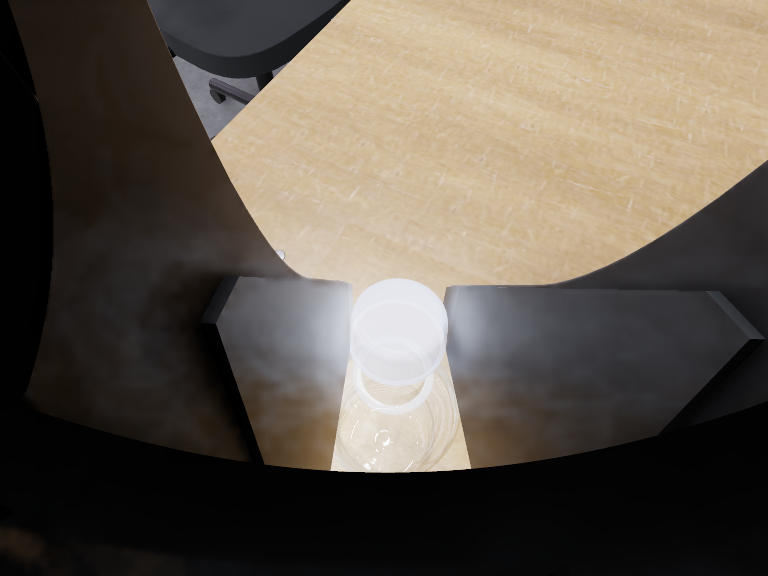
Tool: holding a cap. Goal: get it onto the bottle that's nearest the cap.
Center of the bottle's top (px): (393, 372)
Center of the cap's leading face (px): (396, 339)
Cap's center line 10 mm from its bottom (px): (399, 322)
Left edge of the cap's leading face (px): (349, 332)
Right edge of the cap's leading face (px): (444, 347)
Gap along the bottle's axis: 3.4 cm
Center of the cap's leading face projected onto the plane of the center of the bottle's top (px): (392, 373)

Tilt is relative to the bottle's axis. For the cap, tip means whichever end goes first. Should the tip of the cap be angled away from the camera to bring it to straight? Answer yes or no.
yes

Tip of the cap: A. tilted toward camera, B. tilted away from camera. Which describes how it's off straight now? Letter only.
A

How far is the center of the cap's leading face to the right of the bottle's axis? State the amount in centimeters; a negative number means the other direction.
0.0
